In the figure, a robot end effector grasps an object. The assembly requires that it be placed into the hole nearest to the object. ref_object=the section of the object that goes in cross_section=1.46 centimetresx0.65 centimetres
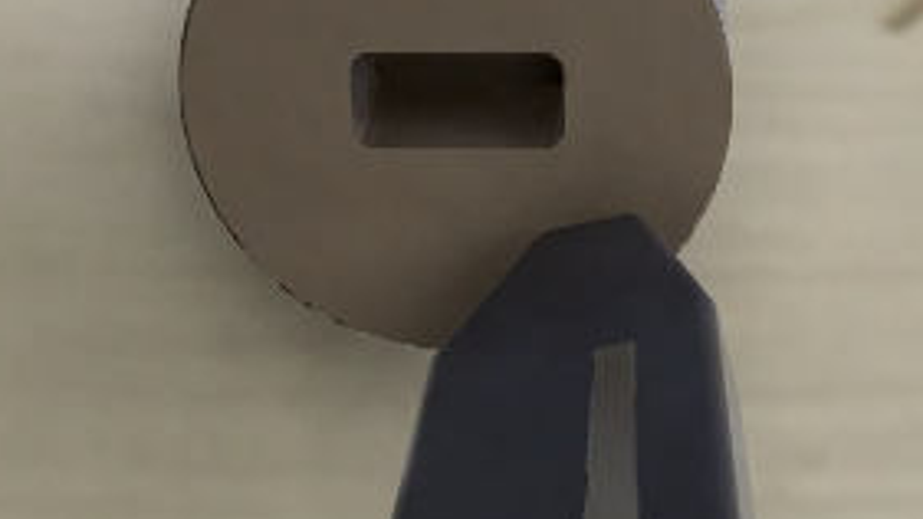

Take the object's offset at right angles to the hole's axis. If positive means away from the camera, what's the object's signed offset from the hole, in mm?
+7.2 mm

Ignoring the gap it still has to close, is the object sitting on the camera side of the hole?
No

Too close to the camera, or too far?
Too far.

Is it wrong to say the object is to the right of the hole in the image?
No

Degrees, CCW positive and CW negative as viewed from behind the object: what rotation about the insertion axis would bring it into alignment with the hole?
-12.8°
